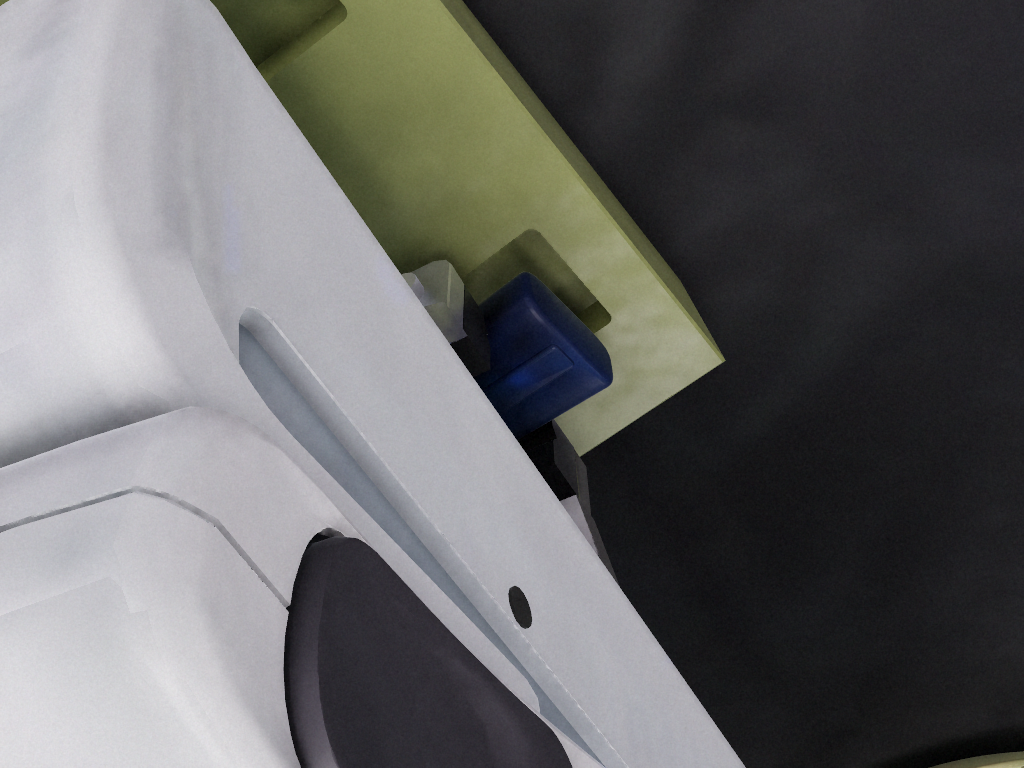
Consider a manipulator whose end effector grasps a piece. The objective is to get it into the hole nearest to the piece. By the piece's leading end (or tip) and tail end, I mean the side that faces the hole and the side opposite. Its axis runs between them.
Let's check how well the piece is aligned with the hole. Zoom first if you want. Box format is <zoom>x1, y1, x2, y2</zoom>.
<zoom>230, 60, 710, 540</zoom>
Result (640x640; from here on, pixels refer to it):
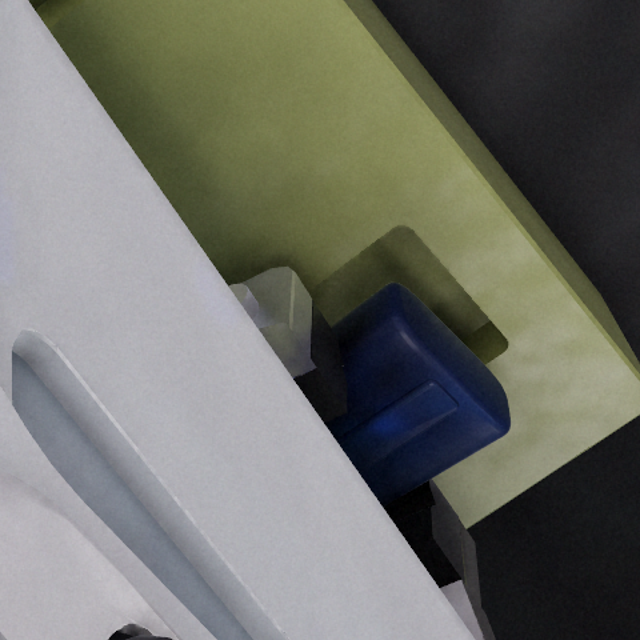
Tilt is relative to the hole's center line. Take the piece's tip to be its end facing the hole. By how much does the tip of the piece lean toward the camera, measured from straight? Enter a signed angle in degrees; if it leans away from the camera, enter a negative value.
-5°
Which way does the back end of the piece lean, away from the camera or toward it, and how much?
Toward the camera, 5 degrees.
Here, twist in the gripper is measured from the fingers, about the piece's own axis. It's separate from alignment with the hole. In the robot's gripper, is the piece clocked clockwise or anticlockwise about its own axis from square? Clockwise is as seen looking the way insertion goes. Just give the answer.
anticlockwise
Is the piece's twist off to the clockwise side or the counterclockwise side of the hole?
counterclockwise
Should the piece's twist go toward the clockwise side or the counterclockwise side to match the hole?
clockwise
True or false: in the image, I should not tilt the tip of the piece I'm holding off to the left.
False
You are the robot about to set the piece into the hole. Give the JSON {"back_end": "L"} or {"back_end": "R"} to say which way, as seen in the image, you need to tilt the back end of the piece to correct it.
{"back_end": "R"}
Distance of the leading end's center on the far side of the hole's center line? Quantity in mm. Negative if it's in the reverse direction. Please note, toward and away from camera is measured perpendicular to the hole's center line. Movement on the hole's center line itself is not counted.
0.1
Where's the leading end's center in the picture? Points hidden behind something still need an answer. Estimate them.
(350, 398)
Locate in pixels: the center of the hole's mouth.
(343, 368)
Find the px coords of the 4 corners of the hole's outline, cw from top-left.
(168, 391), (404, 220), (512, 345), (289, 500)
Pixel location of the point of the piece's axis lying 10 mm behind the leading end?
(347, 440)
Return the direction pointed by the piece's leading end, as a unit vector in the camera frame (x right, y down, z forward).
[0.03, -0.60, 0.80]
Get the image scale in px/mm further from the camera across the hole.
5.4
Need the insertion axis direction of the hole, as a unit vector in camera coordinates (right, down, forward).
[-0.20, -0.61, 0.76]
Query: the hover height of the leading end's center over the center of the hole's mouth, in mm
6.9 mm
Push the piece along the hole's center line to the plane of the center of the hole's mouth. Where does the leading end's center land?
(341, 369)
